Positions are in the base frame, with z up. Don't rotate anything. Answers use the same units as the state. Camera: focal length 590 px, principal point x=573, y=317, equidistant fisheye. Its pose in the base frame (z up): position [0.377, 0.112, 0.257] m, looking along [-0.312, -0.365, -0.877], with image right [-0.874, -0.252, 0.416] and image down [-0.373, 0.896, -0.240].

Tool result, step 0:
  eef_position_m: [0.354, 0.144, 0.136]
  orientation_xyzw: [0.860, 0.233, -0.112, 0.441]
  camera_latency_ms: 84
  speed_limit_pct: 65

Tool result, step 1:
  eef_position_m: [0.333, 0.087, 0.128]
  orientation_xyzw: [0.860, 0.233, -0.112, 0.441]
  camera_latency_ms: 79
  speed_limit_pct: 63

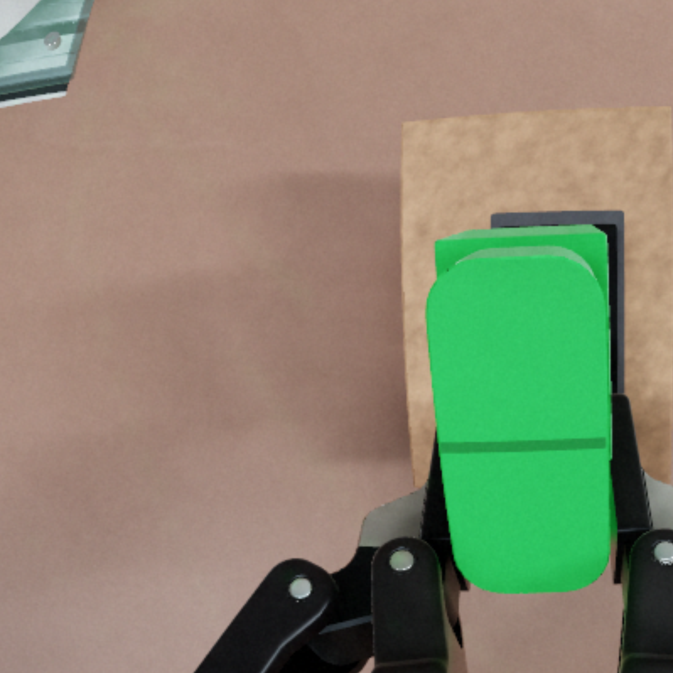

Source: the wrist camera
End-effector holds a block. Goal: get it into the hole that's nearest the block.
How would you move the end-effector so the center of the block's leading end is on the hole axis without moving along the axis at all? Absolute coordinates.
[0.333, 0.087, 0.128]
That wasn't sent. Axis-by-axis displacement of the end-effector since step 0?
[-0.021, -0.057, -0.008]
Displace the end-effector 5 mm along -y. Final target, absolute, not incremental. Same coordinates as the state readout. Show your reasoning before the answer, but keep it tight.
Now at [0.333, 0.087, 0.128]
Move by [0.000, -0.005, 0.000]
x: 0.333 + 0.000 = 0.333
y: 0.087 - 0.005 = 0.082
z: 0.128 + 0.000 = 0.128
=> [0.333, 0.082, 0.128]
